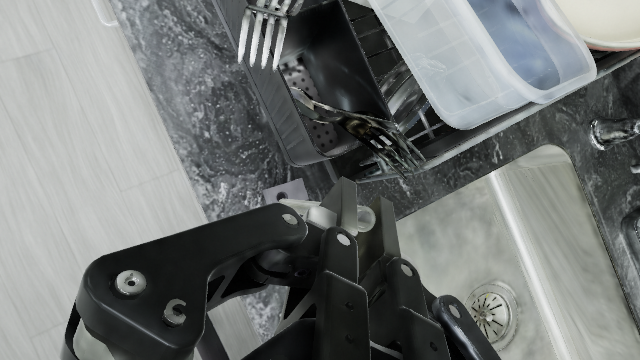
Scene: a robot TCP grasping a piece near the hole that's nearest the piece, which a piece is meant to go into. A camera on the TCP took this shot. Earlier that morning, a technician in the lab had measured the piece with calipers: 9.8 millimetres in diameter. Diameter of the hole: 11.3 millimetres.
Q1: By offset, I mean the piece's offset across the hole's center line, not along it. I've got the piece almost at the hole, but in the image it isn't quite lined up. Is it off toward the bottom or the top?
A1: bottom
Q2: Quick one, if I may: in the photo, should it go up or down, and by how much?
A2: Up, 6 mm
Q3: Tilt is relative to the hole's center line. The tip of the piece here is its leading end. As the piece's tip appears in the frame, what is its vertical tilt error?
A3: Tip tilted up
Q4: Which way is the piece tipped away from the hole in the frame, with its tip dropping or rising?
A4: rising
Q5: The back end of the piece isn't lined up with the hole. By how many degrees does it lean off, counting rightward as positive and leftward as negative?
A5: -3°
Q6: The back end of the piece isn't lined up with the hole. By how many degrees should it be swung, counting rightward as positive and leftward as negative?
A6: +3°
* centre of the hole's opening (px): (282, 197)
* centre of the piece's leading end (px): (283, 203)
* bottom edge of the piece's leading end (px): (283, 209)
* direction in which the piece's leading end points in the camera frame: [-0.24, 0.04, 0.97]
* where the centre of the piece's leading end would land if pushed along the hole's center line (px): (281, 204)
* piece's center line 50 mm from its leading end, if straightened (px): (295, 203)
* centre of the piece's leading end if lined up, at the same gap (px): (284, 197)
